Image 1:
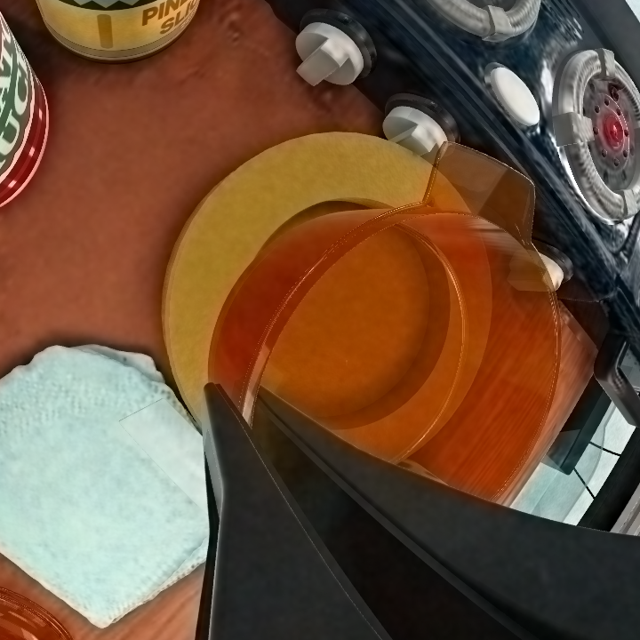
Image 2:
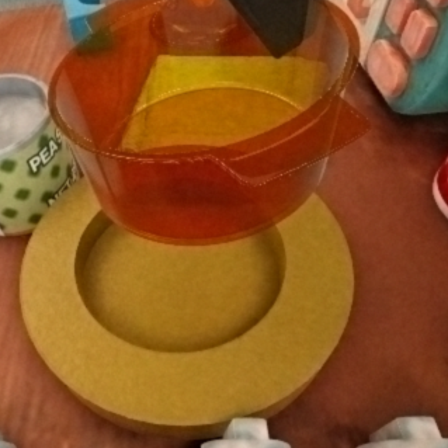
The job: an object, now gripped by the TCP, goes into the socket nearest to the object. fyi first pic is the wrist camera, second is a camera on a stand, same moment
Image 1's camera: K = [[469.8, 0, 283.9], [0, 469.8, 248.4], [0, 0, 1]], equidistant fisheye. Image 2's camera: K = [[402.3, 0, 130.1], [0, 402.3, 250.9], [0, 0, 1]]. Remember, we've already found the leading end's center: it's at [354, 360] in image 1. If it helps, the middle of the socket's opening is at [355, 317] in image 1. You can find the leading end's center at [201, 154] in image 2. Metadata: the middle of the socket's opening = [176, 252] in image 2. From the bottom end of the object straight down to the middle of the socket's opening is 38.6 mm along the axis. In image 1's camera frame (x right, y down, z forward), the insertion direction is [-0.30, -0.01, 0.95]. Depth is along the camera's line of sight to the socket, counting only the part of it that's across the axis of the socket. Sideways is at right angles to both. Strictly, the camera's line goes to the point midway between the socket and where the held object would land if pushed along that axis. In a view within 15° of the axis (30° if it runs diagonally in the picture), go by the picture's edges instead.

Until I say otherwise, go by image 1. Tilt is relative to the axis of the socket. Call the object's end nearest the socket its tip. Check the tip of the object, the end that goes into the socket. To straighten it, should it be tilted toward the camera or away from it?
Away from it
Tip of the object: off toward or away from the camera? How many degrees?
Toward, 4.5°
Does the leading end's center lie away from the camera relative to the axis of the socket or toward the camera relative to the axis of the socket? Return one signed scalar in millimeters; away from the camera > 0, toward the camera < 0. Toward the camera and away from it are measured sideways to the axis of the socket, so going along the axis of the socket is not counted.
-15
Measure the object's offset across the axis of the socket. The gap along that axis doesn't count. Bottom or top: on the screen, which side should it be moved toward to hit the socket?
top
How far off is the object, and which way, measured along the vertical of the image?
13 mm toward the bottom
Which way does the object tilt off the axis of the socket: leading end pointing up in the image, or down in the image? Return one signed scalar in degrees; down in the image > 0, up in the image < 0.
-2.2
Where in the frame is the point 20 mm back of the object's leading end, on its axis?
[394, 383]
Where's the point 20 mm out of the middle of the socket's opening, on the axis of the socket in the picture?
[381, 326]
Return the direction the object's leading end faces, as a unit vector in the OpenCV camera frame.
[-0.35, -0.08, 0.93]
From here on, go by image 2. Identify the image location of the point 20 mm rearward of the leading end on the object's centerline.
[195, 107]
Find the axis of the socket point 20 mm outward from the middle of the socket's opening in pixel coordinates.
[173, 222]
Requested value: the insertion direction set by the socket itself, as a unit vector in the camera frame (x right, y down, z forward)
[0.14, 0.57, 0.81]
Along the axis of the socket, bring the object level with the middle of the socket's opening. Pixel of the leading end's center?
[201, 221]
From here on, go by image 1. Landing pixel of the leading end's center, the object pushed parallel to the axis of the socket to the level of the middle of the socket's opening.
[306, 334]
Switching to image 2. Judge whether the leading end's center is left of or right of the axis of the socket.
right
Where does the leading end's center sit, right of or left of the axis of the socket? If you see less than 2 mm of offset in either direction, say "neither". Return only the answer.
right
